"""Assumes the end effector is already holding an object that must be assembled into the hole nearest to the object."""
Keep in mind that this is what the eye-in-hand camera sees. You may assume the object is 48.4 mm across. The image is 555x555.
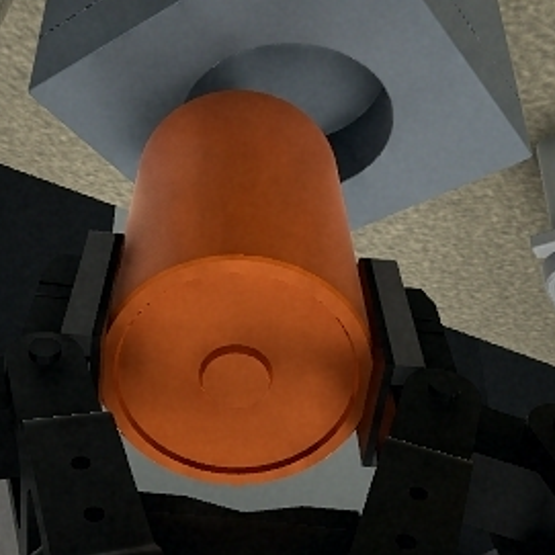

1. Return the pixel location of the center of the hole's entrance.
(286, 125)
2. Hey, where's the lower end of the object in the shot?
(237, 184)
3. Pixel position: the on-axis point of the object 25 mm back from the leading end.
(237, 231)
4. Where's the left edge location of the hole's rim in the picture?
(180, 126)
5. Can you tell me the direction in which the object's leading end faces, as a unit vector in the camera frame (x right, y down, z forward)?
[0.02, -0.49, 0.87]
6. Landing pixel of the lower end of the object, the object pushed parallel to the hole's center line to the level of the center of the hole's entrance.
(238, 134)
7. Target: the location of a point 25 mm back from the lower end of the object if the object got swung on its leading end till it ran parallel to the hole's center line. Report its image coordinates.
(236, 266)
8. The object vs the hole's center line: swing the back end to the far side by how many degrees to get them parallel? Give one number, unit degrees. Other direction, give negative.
24
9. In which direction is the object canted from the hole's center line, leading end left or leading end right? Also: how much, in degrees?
1° left
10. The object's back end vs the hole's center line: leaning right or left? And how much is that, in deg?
1° right
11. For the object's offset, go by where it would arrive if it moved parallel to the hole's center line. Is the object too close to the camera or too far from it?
Too far
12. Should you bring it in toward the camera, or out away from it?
In toward the camera
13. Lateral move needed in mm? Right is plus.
12 mm
